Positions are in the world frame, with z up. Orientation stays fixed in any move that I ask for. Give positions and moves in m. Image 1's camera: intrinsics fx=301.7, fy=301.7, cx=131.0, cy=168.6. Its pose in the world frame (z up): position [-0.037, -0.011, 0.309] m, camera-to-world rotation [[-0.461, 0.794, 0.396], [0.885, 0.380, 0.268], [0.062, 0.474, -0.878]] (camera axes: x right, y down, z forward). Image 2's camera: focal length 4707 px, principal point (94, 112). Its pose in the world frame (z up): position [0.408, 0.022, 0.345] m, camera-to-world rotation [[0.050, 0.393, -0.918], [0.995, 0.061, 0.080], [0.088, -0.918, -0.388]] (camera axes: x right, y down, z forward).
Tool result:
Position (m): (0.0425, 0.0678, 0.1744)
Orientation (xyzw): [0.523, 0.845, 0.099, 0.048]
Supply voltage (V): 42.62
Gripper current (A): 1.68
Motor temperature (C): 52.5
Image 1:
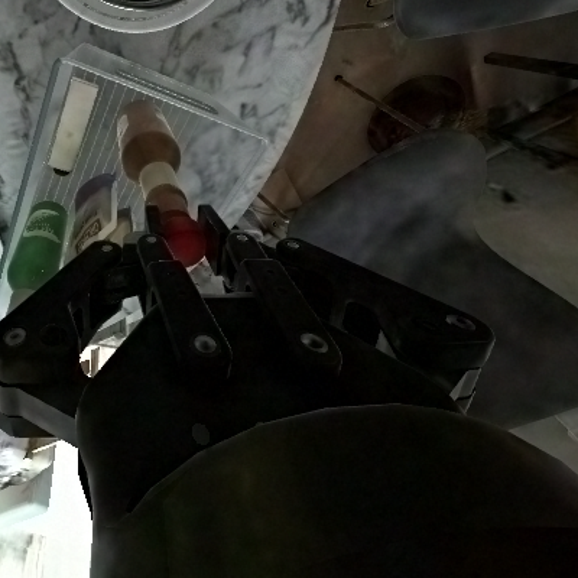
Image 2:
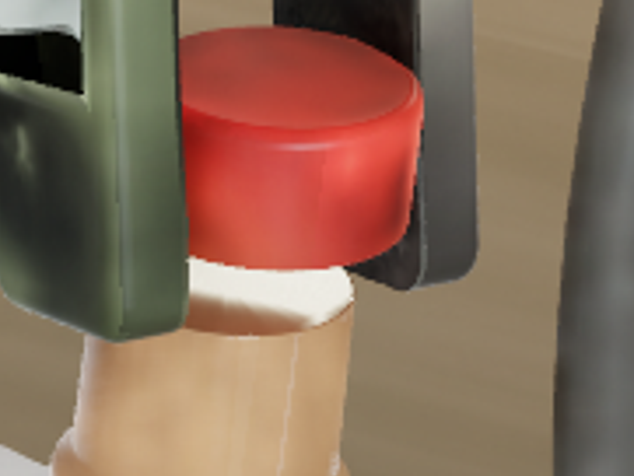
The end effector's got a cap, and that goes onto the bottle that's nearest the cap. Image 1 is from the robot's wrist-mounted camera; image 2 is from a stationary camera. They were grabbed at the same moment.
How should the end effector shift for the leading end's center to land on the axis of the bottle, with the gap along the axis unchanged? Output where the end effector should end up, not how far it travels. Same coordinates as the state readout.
(0.0426, 0.0649, 0.1744)
